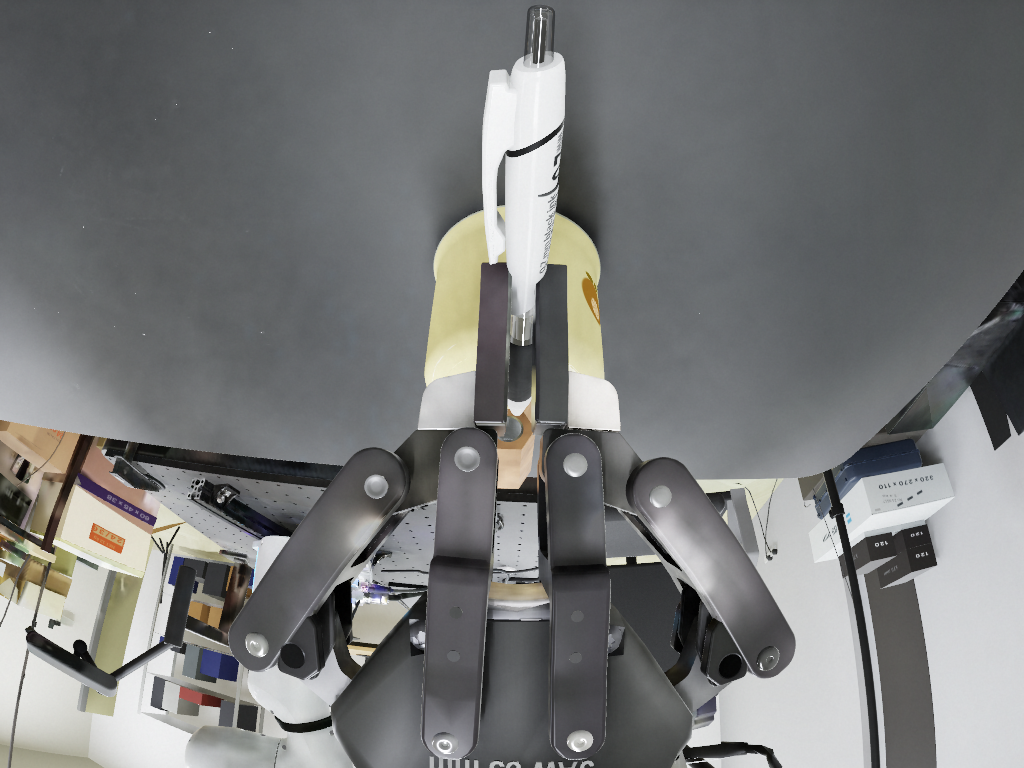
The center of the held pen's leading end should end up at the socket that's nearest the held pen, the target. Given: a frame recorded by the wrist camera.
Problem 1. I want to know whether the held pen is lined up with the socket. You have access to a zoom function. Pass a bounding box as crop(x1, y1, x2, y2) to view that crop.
crop(420, 330, 610, 520)
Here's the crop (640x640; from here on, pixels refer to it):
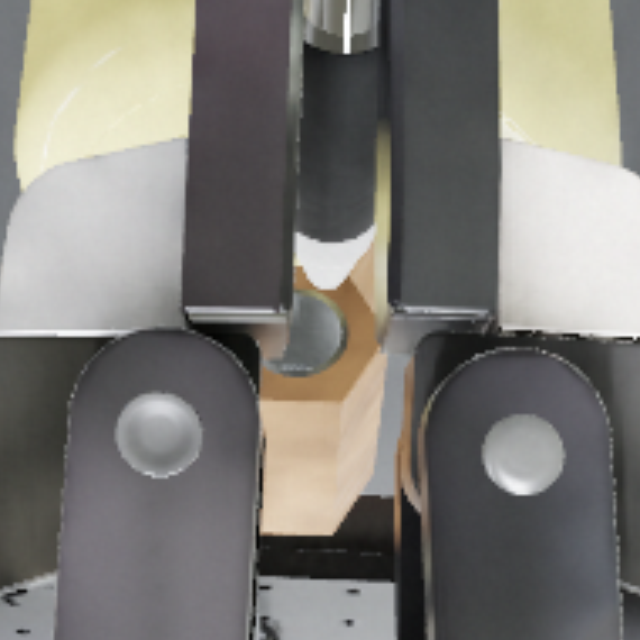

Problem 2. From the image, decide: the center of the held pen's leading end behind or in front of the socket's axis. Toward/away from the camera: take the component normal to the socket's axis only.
In front

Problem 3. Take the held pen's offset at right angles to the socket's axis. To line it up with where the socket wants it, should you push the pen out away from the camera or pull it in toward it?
Push out

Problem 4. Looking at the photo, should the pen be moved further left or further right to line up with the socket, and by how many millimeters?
Further left, 3.1 mm

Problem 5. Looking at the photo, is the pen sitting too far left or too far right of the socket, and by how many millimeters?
Too far right, 3.1 mm

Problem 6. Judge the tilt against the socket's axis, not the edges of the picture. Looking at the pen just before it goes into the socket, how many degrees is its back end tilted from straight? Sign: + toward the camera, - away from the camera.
+9°
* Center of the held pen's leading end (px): (326, 272)
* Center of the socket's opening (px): (297, 332)
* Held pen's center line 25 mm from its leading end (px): (333, 164)
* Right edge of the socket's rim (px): (341, 333)
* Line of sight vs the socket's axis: 31°
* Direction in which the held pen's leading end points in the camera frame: [-0.02, 0.46, 0.89]
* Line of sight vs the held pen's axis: 24°
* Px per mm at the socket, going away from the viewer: 6.8
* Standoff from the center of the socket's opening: 29.6 mm
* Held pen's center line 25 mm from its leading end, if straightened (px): (333, 131)
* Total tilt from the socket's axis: 9°
